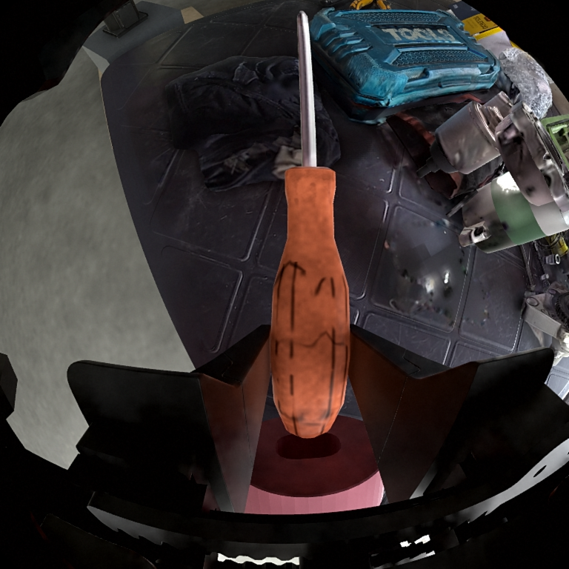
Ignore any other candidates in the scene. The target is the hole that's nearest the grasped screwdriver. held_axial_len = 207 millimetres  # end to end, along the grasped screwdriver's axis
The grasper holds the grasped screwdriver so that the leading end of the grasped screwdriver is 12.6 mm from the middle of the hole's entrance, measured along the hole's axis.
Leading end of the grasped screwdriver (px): [307, 431]
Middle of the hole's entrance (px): [307, 444]
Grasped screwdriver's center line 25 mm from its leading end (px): [309, 383]
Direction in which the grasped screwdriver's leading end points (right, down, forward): [0.01, 1.00, 0.10]
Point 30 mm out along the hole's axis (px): [305, 390]
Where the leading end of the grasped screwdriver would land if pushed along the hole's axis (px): [308, 453]
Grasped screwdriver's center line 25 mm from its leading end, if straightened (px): [305, 380]
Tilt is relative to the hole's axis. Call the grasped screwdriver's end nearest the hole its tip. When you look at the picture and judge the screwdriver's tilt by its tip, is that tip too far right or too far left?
The tip is too far left.
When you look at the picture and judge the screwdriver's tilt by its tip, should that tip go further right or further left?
The tip should go further right.
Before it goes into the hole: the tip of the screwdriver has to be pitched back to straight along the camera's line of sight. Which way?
Toward the lens
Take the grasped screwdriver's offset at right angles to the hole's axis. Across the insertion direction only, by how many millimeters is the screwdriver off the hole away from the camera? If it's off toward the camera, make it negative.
-8.5 mm
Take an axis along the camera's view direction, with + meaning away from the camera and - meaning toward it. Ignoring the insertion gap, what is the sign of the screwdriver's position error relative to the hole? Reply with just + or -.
-
